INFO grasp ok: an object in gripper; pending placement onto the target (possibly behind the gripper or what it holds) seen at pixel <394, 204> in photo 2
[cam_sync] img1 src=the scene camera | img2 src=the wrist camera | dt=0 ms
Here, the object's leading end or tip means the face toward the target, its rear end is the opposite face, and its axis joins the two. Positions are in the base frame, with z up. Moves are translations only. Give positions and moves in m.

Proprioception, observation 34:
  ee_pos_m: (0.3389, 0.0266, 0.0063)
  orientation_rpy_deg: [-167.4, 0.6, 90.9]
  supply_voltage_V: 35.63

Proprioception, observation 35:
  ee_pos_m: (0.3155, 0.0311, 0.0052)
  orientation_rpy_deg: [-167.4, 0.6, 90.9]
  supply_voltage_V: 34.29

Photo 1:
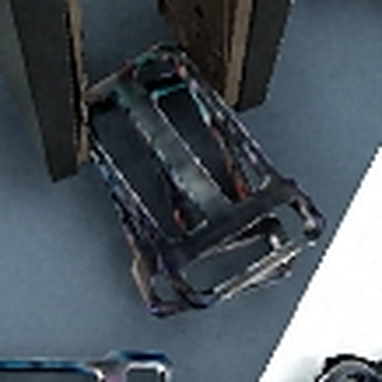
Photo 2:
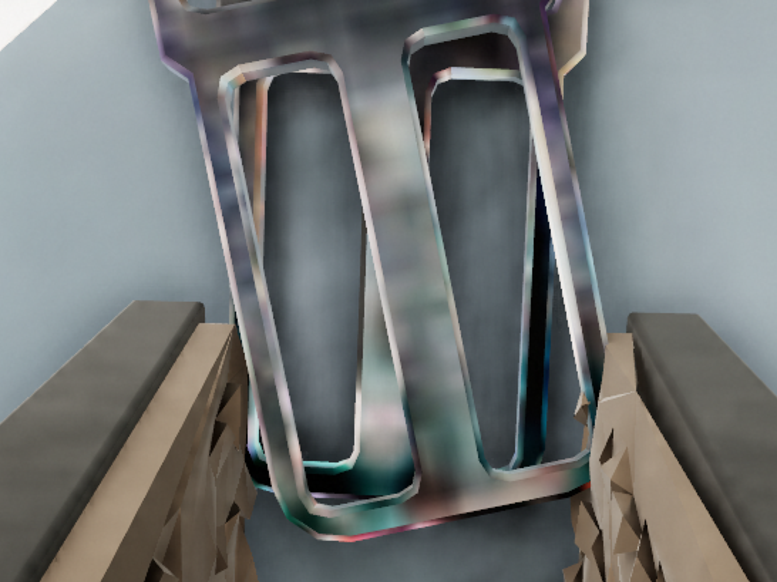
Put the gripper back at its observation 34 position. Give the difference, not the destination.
(0.0234, -0.0045, 0.0011)
